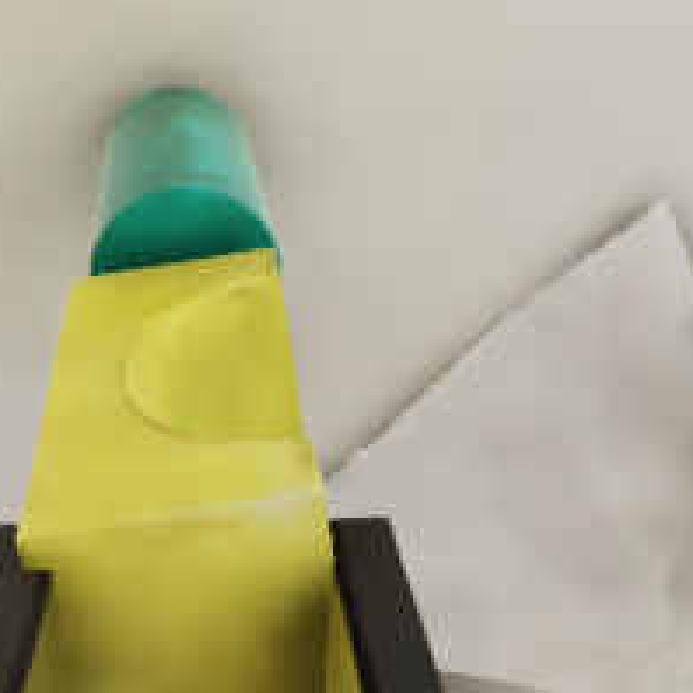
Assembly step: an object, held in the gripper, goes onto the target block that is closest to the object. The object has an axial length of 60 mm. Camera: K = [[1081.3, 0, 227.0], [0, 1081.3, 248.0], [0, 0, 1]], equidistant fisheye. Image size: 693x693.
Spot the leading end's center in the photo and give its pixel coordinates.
[189, 352]
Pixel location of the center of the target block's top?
[185, 279]
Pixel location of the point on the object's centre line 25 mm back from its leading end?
[191, 444]
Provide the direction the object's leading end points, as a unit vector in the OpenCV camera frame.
[-0.04, -0.38, 0.92]
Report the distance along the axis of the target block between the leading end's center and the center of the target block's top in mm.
3.0 mm
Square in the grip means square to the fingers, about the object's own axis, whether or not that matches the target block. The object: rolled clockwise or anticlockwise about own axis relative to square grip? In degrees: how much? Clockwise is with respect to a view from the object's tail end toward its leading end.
anticlockwise, 8°
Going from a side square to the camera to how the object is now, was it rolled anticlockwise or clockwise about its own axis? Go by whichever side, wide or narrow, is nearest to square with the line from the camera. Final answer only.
anticlockwise
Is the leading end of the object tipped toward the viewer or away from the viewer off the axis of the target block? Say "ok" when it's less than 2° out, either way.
ok
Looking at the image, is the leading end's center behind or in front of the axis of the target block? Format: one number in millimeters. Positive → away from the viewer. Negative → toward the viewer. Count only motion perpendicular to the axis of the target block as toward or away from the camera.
+10.4
